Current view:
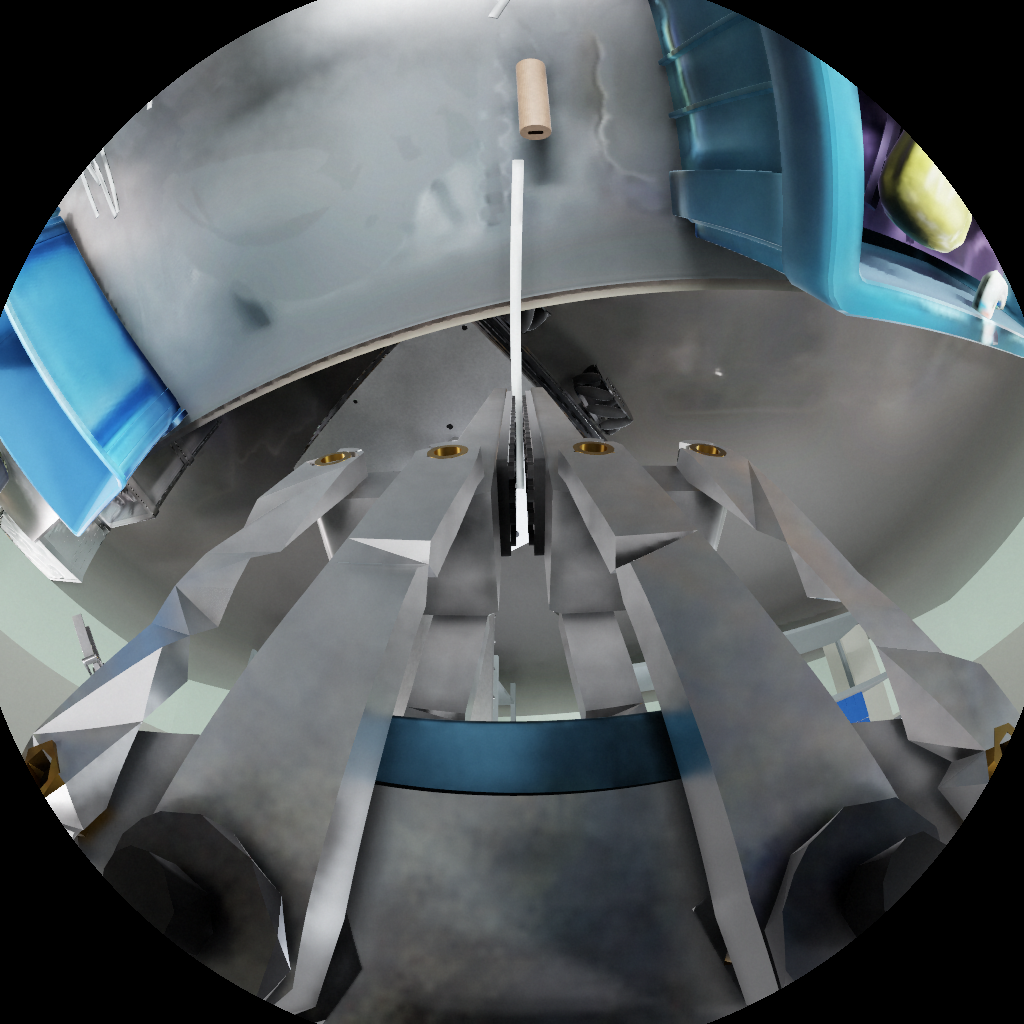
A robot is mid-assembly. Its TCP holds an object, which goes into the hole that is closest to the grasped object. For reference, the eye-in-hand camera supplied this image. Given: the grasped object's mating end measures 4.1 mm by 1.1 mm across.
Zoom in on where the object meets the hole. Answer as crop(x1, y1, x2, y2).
crop(430, 90, 600, 260)
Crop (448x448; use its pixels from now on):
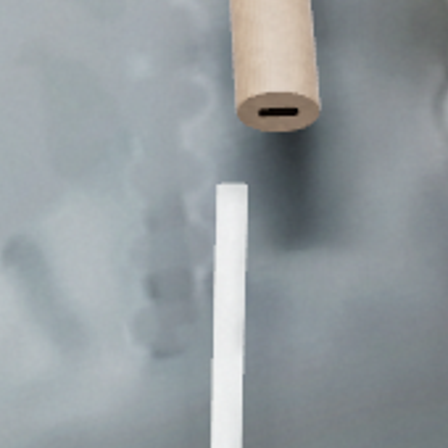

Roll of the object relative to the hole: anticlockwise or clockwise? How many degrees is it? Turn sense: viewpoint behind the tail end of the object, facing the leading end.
Hard to tell from this view: somewhere between 6° clockwise and 29° anticlockwise. A closer look or another angle would help.

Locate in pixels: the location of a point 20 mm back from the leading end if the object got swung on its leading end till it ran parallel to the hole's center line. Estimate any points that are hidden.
(238, 323)

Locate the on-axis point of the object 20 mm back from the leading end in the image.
(234, 335)

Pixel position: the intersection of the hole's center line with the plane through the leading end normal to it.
(284, 201)

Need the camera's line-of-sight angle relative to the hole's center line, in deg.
54

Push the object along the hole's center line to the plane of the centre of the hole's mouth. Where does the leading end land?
(227, 93)

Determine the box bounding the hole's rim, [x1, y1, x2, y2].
[257, 107, 299, 117]

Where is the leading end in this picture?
(232, 184)

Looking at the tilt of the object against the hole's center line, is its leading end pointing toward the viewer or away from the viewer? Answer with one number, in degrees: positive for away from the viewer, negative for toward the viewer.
-16

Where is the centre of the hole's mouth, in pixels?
(278, 112)

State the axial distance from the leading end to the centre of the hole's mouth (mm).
15.0

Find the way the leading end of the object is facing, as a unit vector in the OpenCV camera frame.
[-0.01, -0.79, -0.61]

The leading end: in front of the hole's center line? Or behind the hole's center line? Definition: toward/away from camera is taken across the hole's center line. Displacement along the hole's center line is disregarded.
in front

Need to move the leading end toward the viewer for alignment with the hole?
no
